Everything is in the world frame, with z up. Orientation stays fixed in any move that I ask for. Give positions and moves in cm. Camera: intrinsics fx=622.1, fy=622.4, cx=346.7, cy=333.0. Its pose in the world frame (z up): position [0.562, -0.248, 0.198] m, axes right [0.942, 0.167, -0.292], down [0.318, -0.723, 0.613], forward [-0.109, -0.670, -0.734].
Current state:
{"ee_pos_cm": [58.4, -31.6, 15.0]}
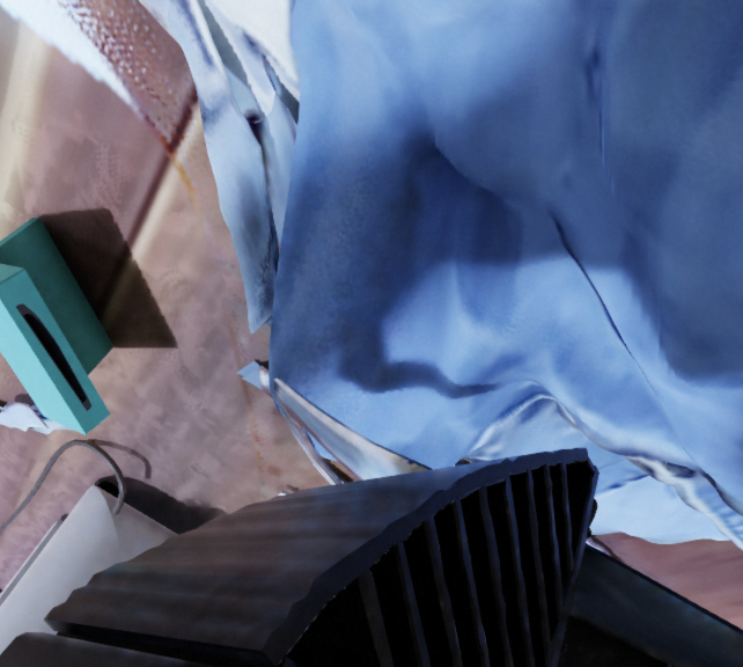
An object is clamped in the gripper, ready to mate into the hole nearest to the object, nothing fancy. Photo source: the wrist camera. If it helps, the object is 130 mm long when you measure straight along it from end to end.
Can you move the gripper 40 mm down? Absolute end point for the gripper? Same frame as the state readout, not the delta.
[58.4, -31.6, 11.0]
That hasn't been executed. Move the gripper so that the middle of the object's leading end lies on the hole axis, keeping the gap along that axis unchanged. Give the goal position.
[58.2, -31.3, 15.2]
